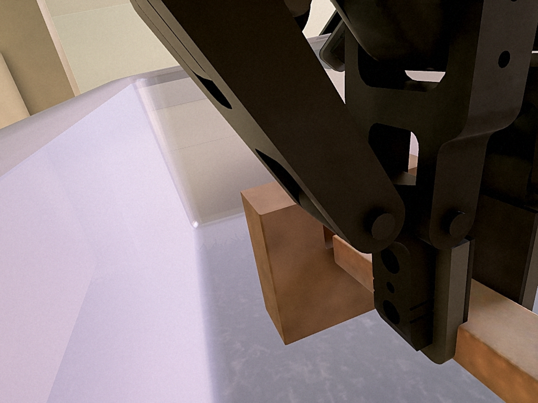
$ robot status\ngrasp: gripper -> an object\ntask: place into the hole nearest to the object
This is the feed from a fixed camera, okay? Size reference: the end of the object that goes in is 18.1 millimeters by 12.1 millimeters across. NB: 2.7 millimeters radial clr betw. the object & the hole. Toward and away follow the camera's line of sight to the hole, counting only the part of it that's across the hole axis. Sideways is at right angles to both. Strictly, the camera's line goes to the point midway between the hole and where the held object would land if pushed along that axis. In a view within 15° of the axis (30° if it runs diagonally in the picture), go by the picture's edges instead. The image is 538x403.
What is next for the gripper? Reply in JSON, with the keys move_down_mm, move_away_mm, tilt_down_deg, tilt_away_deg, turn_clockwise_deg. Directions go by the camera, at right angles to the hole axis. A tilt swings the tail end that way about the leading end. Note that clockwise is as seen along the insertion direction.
{"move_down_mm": -5.7, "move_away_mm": -5.6, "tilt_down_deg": 3, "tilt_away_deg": -1, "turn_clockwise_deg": -2}

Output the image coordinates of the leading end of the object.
(352, 241)

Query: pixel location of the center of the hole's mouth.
(350, 221)

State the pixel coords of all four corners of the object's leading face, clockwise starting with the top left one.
(331, 235), (371, 221), (372, 247), (334, 262)

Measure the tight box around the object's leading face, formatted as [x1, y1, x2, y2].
[331, 221, 372, 262]

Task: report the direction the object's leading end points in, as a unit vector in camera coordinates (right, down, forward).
[-0.38, -0.31, 0.87]

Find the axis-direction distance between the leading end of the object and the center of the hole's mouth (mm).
2 mm

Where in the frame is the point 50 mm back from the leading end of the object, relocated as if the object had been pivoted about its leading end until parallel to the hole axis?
(451, 323)

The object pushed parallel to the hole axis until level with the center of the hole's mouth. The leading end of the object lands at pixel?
(350, 239)
